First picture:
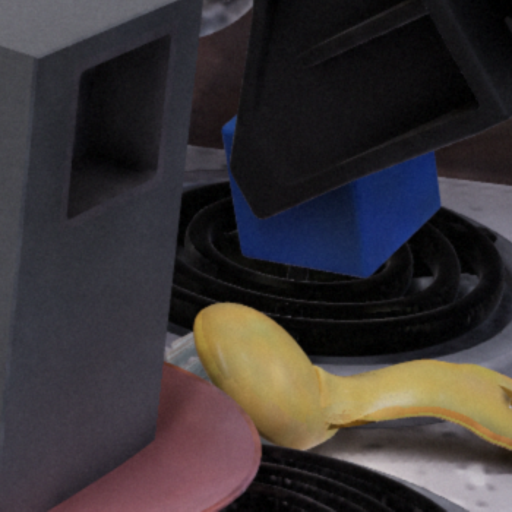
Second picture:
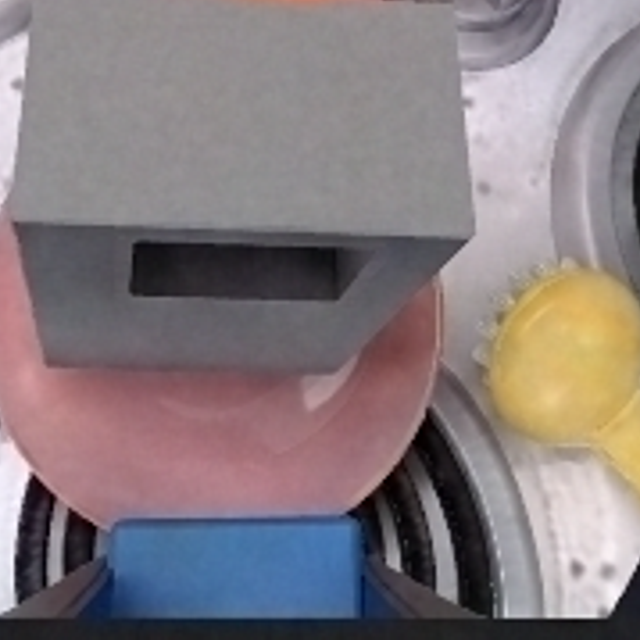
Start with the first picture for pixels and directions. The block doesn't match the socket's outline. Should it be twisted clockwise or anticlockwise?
clockwise

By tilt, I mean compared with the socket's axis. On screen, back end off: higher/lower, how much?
Higher, 8°

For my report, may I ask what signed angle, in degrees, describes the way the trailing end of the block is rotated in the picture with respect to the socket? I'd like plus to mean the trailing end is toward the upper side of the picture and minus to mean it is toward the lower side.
+8°

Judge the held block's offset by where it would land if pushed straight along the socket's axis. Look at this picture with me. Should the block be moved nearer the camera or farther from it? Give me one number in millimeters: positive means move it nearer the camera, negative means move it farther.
-1.6 mm

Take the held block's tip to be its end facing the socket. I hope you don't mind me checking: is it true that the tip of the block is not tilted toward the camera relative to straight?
Yes

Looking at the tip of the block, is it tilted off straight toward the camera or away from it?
Away

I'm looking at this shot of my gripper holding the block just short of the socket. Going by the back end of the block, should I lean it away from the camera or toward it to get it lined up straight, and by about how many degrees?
Away from the camera, 5°

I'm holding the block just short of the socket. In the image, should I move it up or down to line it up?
down

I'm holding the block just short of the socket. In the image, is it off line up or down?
up

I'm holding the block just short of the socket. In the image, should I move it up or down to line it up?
down
